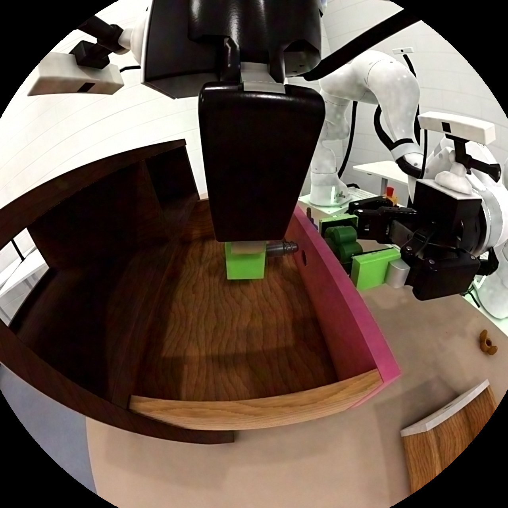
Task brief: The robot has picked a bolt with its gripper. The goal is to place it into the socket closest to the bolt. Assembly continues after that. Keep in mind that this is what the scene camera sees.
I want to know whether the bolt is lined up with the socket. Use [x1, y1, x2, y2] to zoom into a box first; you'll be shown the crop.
[250, 190, 350, 290]
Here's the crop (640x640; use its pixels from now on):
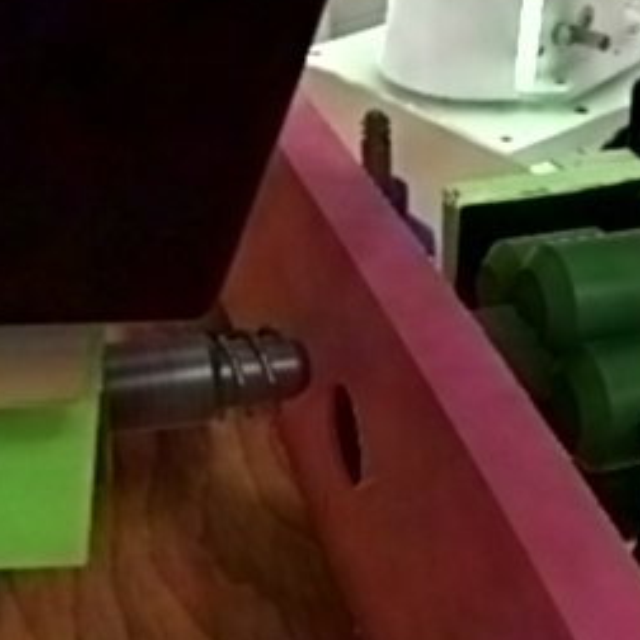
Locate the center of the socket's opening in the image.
[343, 434]
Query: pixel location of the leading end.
[305, 365]
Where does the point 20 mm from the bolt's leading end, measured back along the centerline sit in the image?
[124, 387]
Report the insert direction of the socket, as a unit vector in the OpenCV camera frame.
[0.99, -0.16, -0.01]
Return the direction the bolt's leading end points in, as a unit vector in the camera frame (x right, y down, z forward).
[0.99, -0.12, 0.05]
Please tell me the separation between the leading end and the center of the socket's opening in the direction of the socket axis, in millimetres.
4 mm
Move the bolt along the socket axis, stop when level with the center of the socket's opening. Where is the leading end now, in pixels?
[342, 359]
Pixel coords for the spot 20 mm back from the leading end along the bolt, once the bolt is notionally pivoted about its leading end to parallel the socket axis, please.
[124, 394]
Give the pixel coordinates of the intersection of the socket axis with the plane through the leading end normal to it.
[307, 440]
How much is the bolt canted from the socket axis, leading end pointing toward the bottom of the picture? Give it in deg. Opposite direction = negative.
2
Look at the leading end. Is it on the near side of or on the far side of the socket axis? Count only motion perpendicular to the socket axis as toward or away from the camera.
Near side
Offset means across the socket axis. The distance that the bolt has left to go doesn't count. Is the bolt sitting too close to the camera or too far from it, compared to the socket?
Too close
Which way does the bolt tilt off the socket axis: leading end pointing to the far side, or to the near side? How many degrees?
Far side, 3°
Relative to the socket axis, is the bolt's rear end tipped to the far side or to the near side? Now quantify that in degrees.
Near side, 3°
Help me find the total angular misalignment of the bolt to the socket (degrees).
4°
